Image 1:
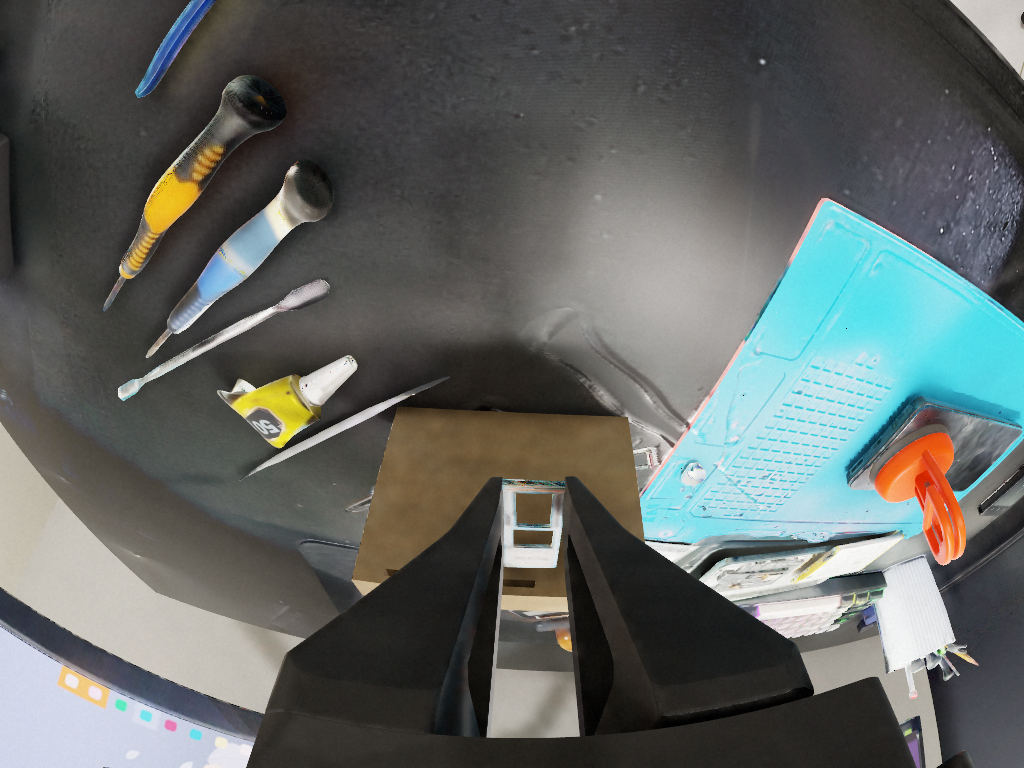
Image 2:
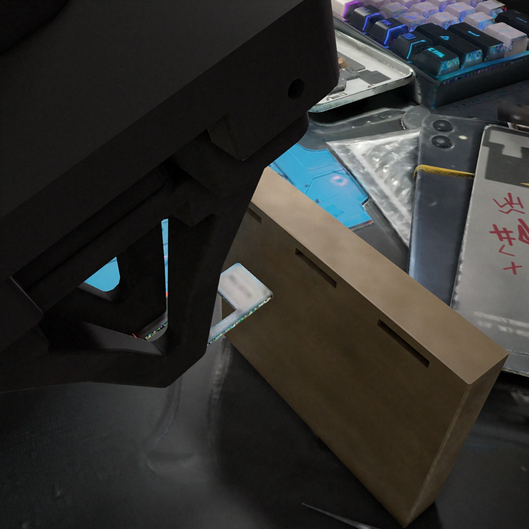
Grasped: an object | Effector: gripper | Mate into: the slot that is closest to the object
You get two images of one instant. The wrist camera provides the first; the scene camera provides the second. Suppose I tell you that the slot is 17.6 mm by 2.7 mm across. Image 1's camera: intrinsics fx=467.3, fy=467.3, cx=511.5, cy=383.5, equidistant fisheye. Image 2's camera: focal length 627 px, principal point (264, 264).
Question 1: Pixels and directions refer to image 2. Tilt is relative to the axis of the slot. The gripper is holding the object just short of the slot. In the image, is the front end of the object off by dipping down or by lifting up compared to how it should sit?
up

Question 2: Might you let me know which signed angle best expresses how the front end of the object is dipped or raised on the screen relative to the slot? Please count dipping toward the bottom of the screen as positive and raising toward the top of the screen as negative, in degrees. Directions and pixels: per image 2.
-6°

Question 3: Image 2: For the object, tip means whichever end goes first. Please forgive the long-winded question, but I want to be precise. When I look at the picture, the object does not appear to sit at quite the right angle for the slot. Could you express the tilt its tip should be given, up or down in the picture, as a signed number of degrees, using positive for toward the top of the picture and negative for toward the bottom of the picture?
-6°

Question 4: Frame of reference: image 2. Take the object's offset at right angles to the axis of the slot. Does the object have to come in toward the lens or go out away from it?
in

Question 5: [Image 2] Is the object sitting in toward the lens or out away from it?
out

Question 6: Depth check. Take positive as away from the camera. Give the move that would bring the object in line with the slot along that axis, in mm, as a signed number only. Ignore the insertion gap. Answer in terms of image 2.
-3

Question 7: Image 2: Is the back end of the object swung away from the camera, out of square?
Yes

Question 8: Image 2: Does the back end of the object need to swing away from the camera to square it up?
No

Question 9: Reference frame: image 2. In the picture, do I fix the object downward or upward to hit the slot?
Fix it downward in the picture.

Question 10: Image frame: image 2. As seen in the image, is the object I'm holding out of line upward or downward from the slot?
upward
